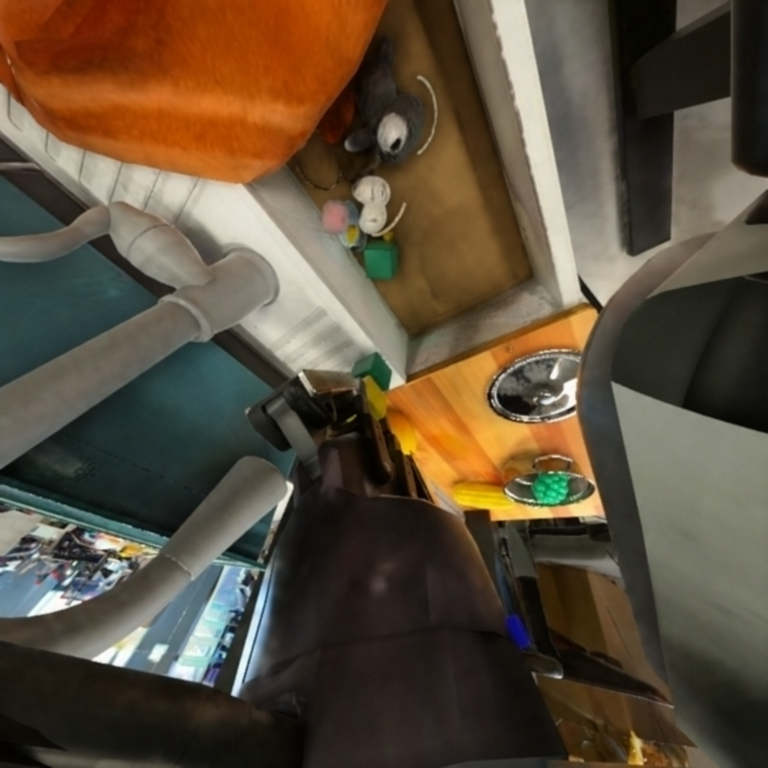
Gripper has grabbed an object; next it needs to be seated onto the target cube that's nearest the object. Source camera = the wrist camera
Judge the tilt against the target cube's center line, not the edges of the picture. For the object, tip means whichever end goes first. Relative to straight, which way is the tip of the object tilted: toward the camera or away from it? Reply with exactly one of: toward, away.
away

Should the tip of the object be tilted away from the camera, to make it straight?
No

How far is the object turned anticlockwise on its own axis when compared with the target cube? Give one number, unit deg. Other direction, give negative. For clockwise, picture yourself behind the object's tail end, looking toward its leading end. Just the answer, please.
+1
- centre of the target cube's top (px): (368, 385)
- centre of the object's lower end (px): (365, 393)
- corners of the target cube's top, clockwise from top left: (346, 380), (371, 369), (389, 390), (365, 399)
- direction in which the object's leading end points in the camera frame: [0.08, -0.52, 0.85]
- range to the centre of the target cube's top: 22.1 cm
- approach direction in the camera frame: [0.16, -0.68, 0.72]
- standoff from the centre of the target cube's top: 11 mm
